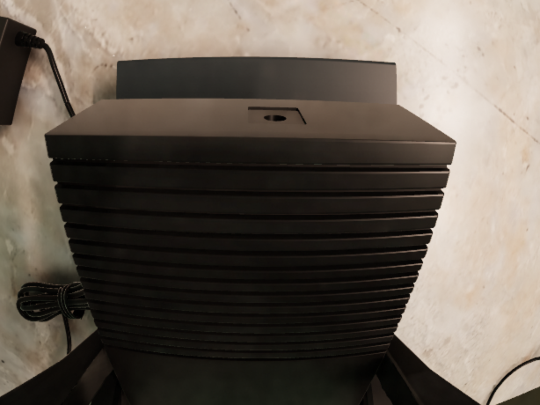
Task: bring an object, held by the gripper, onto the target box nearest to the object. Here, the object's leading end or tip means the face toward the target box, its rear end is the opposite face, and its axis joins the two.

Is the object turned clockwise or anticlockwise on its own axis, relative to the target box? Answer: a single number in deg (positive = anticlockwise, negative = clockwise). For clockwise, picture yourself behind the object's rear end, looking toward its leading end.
-0.8
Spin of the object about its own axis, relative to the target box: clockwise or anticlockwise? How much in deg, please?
0.8° clockwise
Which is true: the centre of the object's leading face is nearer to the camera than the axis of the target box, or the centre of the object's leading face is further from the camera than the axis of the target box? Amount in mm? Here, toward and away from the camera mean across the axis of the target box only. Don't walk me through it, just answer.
6 mm further
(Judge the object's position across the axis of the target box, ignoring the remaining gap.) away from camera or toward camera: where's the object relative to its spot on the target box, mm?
away from camera, 6 mm
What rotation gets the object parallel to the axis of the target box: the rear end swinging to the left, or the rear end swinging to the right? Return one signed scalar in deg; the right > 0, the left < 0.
1.1
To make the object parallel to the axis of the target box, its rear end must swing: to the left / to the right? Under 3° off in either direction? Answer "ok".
ok
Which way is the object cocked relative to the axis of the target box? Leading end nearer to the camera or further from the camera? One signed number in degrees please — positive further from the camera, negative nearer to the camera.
-16.3
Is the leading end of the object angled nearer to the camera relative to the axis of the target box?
yes
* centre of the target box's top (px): (256, 278)
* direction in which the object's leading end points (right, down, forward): [0.03, -0.36, 0.93]
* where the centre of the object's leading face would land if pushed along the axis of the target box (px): (245, 293)
